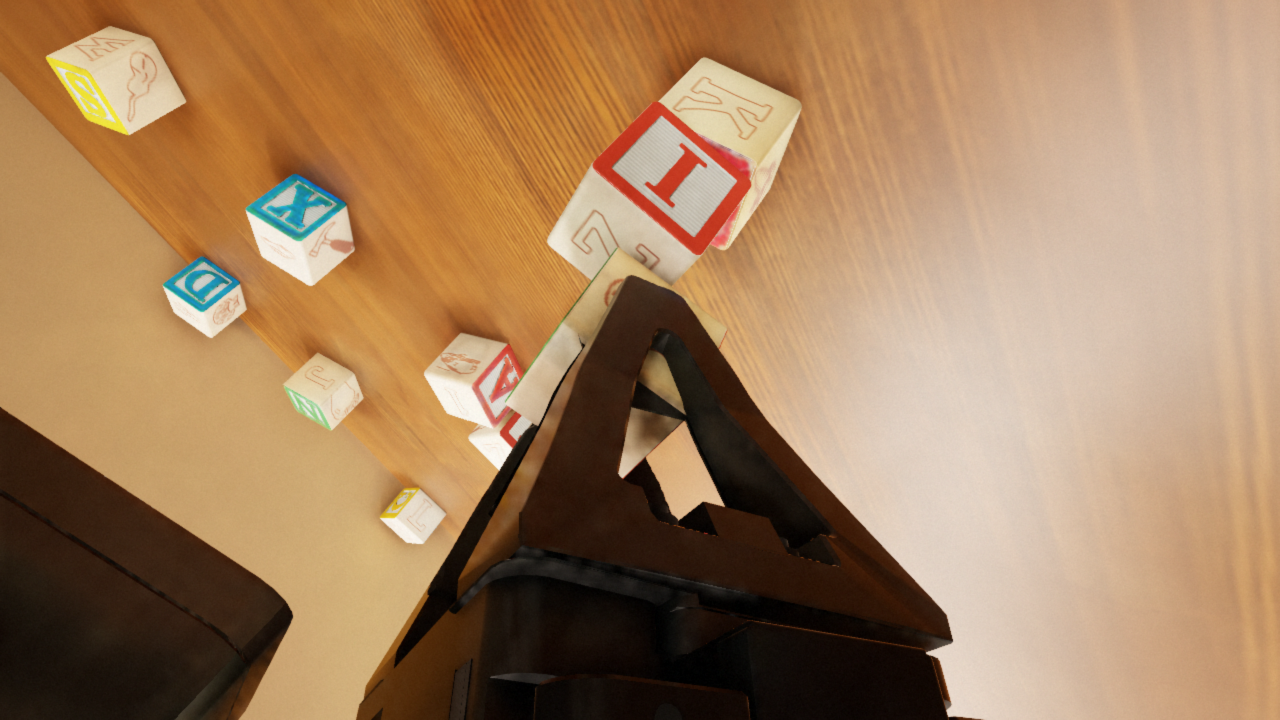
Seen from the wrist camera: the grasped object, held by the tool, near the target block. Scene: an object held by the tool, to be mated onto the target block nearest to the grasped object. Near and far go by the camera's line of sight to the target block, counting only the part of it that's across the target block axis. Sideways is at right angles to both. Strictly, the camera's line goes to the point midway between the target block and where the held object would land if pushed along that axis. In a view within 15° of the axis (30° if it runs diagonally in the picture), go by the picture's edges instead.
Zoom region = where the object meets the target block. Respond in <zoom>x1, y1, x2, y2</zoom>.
<zoom>400, 20, 880, 500</zoom>
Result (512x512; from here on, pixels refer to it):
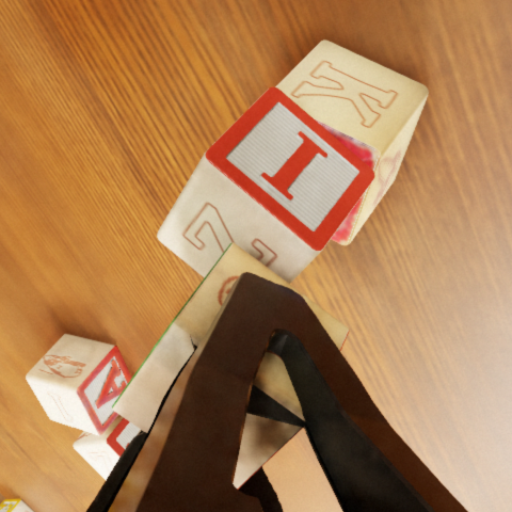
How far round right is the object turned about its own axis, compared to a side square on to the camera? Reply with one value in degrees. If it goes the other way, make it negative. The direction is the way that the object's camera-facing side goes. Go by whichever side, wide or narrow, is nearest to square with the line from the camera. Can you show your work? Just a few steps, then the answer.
Across its leading end, its midline runs from [200, 284] to [313, 366]
Square to the camera, that would run from [197, 290] to [317, 361]
So it's rolled about 7° right
=> 7
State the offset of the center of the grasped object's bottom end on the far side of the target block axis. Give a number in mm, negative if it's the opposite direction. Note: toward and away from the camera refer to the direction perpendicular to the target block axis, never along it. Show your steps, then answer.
Leading end at [257, 326], target block at [230, 245]
Gap along the axis ≈ 6.1 mm
Pushed straight on, it lands at [270, 308]
Its miss has a component of 24.3 px away from the camera
Scale that way ≈ 2.92 px/mm
Offset = 24.3 / 2.92 = 8.3 mm
=> 8.3
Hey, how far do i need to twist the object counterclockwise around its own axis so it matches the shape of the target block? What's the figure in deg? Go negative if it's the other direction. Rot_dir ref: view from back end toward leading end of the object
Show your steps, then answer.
Across its leading end, its midline runs from [200, 284] to [313, 366]
Matched to the target block, that would run from [201, 283] to [311, 367]
So it's rolled about 2° counterclockwise
=> -2
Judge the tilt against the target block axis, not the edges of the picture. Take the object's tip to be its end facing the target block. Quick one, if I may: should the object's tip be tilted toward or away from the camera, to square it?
Toward
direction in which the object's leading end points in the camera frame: [0.33, -0.59, 0.74]
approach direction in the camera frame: [0.48, -0.67, 0.56]
